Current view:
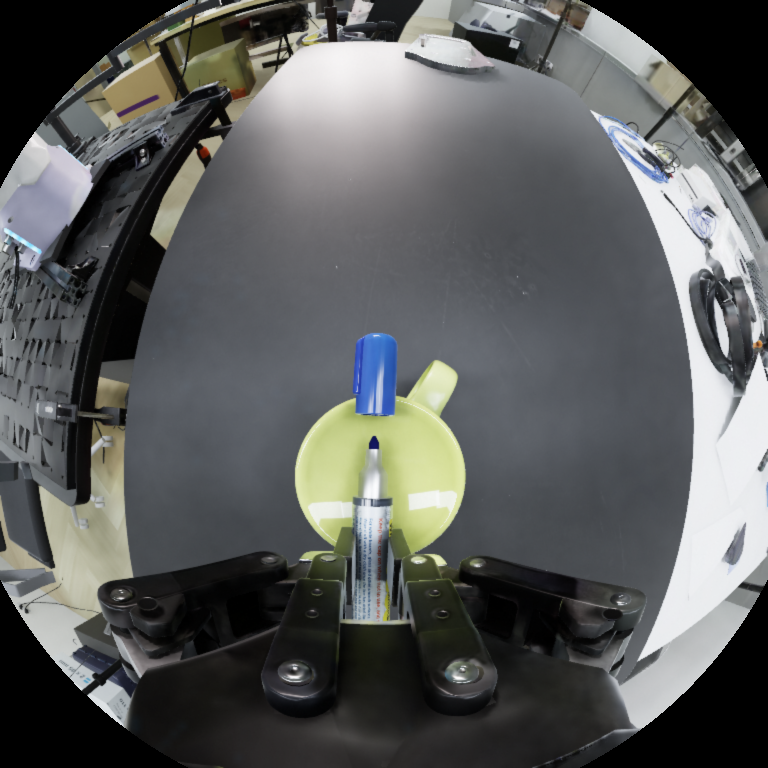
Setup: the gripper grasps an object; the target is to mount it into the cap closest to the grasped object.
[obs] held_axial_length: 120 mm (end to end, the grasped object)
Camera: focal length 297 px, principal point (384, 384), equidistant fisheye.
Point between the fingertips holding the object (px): (371, 546)
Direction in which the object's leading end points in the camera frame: [0.02, -0.96, 0.26]
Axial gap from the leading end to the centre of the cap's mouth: 9.2 mm
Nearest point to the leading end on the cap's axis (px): (374, 435)
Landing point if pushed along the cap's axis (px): (375, 415)
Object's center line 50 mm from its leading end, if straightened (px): (369, 541)
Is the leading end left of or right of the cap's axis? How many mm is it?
Right, 0.1 mm
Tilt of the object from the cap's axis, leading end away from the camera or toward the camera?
Away
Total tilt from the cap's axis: 6 degrees
